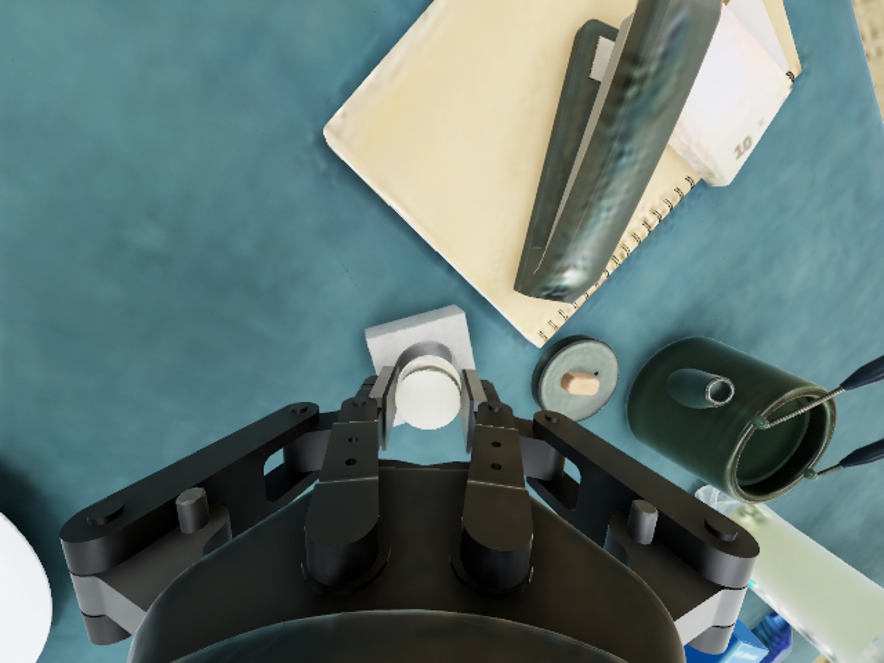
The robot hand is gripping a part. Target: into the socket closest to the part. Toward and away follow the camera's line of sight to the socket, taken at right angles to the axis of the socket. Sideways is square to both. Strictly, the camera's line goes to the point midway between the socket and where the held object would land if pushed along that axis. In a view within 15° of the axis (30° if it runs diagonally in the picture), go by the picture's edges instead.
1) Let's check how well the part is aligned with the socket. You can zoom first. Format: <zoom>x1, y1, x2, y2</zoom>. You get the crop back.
<zoom>360, 300, 500, 440</zoom>
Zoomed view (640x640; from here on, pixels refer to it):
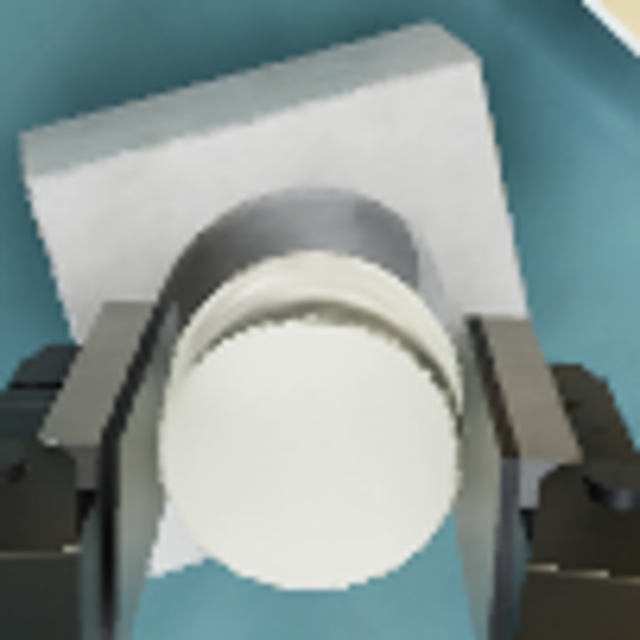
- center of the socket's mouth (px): (302, 325)
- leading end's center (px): (315, 380)
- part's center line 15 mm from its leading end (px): (312, 440)
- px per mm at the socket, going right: 8.9
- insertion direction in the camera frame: [-0.24, -0.29, 0.93]
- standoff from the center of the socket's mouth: 6 mm
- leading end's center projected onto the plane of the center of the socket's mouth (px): (304, 357)
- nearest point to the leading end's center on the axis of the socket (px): (313, 347)
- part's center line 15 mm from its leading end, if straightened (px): (345, 445)
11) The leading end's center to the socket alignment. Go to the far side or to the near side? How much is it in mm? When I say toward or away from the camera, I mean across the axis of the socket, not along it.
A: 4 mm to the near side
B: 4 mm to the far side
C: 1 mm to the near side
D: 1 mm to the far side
A
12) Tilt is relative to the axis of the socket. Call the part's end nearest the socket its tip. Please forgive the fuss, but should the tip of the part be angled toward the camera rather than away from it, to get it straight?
Yes
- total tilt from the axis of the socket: 13 degrees
